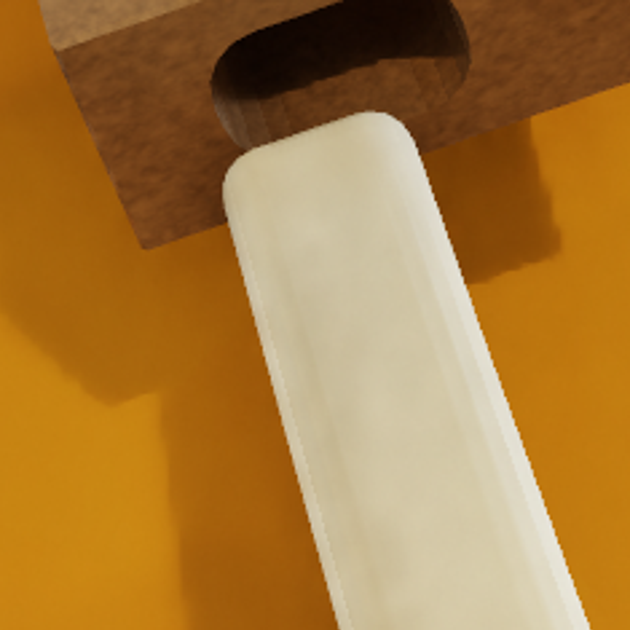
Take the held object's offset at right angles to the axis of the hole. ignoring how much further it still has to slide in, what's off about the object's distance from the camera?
it's too far
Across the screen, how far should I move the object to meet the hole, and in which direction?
4 mm to the right
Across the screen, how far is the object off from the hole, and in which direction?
4 mm to the left
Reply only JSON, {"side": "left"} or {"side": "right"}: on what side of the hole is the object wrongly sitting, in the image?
{"side": "left"}
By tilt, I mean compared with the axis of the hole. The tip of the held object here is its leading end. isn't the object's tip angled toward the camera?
no
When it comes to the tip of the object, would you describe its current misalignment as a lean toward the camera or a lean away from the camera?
Away
